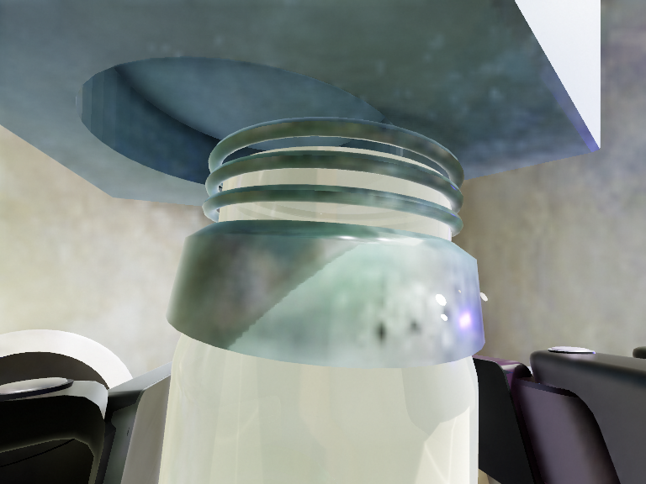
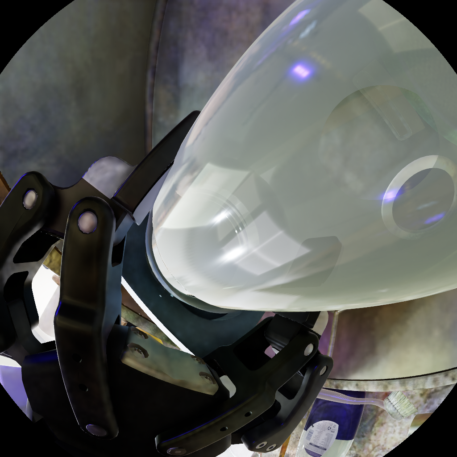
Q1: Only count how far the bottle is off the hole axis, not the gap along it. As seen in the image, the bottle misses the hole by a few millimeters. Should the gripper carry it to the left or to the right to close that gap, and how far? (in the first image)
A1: To the left, 17.6 mm
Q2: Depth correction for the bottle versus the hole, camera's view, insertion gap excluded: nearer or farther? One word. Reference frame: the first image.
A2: nearer
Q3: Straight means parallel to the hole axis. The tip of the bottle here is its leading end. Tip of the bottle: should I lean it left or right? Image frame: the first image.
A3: Left.
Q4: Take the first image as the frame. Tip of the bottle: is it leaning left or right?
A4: Right.
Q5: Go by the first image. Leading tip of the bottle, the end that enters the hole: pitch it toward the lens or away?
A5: Toward the lens
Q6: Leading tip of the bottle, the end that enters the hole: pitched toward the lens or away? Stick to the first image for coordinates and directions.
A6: Away
